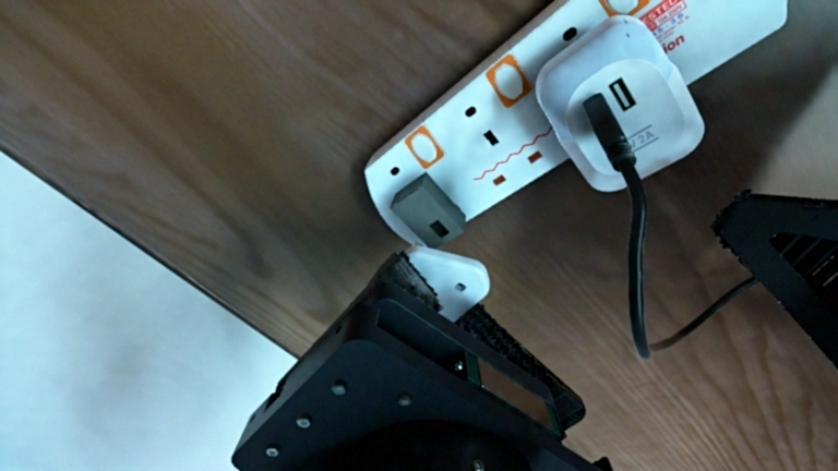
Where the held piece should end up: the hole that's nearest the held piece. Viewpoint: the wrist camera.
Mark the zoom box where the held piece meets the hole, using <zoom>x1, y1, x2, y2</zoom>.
<zoom>370, 180, 480, 290</zoom>
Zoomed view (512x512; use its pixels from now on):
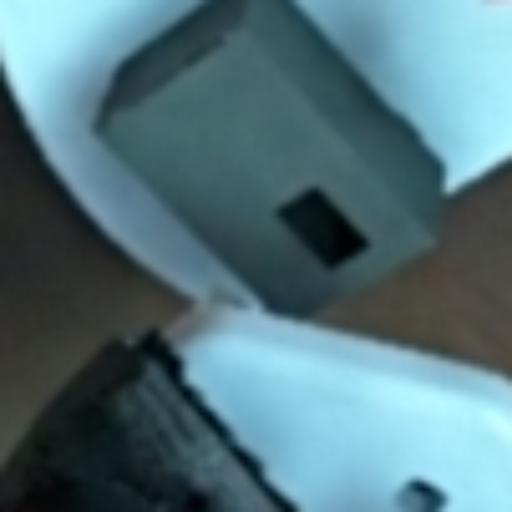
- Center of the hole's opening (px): (322,228)
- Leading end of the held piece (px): (234,304)
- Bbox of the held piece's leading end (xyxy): [198, 277, 269, 330]
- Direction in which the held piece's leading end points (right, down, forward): [0.15, -0.57, 0.81]
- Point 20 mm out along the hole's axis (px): (302,331)
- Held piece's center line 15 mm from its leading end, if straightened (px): (213,386)
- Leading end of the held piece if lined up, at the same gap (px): (310,288)
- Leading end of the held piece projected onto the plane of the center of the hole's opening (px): (249,245)
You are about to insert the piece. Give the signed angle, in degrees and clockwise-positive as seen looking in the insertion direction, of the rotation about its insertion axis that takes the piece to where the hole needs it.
+15°
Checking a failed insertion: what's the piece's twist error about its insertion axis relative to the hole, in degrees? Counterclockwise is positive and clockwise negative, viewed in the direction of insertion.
15°
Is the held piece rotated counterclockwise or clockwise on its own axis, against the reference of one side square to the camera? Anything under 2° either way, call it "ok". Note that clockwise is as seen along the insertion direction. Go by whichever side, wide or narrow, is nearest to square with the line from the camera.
Clockwise
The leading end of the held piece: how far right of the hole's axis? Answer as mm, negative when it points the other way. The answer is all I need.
-8.3
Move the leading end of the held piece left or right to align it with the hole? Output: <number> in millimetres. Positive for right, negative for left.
8.3
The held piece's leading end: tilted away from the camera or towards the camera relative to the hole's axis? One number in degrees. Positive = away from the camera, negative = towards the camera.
1
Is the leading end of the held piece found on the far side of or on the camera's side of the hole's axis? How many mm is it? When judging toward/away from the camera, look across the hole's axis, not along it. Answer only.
Far side, 4.9 mm
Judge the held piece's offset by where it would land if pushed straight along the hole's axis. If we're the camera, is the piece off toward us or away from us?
away from us
